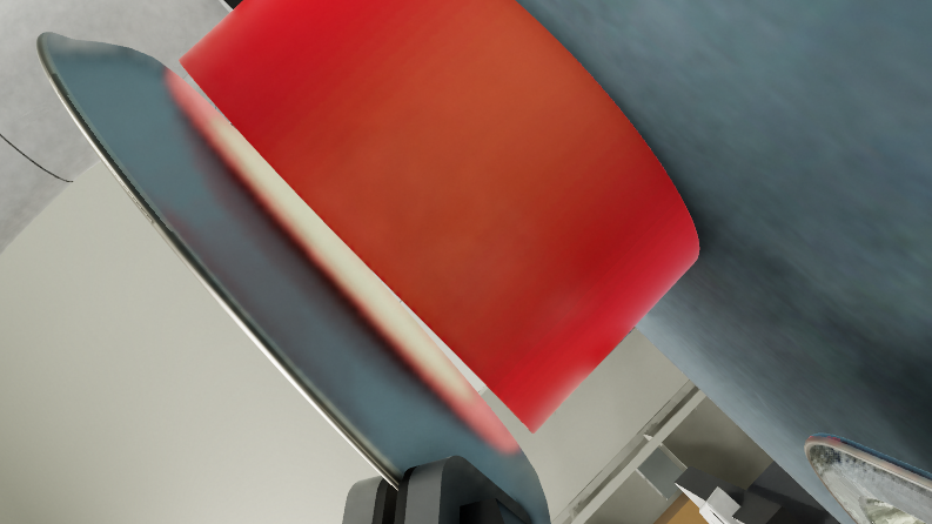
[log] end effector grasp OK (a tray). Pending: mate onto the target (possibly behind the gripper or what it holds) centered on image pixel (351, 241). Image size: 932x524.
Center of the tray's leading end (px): (344, 255)
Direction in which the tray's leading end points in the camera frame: [0.73, -0.68, 0.06]
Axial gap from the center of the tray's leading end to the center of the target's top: 0.0027 m
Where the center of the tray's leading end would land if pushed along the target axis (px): (353, 245)
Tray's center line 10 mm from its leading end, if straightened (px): (307, 290)
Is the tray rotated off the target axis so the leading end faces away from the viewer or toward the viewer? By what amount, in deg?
1 degree toward
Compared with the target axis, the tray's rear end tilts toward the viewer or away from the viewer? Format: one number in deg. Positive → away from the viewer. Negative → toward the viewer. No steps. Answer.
1
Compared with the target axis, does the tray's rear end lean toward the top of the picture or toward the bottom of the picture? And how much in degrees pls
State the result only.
1 degree up
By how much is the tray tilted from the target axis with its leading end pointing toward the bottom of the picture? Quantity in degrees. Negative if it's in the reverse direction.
1
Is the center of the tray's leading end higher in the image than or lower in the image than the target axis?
Lower
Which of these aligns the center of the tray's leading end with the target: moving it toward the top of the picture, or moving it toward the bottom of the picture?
Up
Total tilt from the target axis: 1 degree
